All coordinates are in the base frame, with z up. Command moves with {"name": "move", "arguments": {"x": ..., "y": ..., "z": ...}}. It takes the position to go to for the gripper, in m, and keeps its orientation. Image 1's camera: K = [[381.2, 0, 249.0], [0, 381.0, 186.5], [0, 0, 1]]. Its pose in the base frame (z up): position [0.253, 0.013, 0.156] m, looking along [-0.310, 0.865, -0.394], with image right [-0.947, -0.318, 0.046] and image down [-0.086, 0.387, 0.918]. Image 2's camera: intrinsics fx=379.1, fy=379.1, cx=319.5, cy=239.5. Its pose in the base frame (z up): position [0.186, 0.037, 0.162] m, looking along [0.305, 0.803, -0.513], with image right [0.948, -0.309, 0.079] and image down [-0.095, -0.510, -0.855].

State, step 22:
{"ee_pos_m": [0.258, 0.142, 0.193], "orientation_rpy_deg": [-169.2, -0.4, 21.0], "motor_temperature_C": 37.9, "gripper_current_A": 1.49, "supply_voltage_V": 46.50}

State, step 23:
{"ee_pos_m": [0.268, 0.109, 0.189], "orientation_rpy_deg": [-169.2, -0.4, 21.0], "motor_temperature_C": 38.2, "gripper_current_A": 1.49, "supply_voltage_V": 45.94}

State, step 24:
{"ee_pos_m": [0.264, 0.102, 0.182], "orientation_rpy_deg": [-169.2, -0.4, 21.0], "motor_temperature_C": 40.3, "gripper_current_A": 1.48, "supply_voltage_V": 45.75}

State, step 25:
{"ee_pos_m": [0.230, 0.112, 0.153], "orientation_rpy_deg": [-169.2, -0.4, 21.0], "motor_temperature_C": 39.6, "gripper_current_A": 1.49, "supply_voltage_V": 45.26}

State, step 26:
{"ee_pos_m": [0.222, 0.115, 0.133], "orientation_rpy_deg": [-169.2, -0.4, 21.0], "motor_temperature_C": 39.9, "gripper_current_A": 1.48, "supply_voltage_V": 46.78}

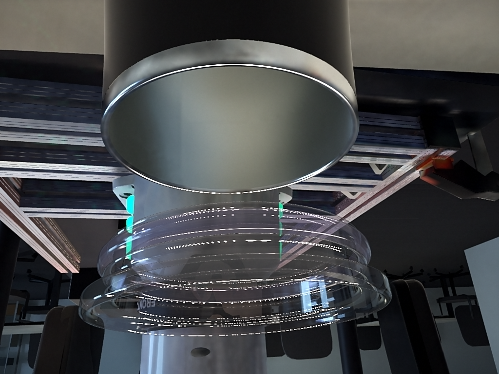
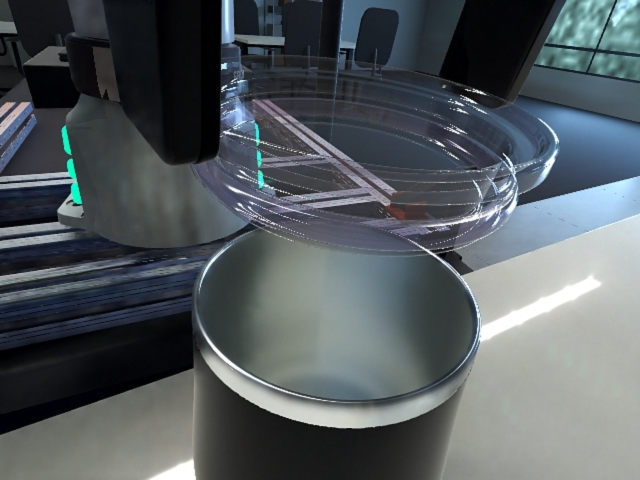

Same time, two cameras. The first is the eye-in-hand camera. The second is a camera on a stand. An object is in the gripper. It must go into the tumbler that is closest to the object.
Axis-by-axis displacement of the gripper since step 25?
[-0.008, 0.003, -0.020]

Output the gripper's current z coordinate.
0.133 m

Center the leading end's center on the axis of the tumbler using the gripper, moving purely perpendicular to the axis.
{"name": "move", "arguments": {"x": 0.222, "y": 0.114, "z": 0.133}}

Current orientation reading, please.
[-169.2, -0.4, 21.0]
